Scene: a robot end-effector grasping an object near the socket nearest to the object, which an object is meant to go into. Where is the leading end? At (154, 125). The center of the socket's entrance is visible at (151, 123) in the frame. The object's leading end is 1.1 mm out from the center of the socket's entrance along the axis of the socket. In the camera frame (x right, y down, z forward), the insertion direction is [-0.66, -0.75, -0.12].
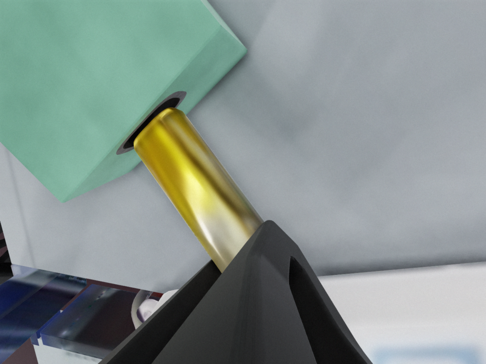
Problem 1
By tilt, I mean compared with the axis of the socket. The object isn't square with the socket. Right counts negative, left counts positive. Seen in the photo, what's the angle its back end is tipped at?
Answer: 6°
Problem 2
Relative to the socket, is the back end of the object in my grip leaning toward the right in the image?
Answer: No
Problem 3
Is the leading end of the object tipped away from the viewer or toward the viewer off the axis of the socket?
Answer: away
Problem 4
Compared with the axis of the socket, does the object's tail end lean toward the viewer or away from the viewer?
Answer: toward
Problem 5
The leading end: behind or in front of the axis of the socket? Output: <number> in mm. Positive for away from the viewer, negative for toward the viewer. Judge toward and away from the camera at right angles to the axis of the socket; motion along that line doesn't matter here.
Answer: 0.1
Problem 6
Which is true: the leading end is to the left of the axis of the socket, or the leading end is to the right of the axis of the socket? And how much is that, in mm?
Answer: 0.3 mm right
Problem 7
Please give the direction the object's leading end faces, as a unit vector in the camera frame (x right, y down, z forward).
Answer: [-0.59, -0.80, 0.10]
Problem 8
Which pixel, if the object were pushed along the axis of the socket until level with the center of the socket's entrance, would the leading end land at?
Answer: (152, 123)
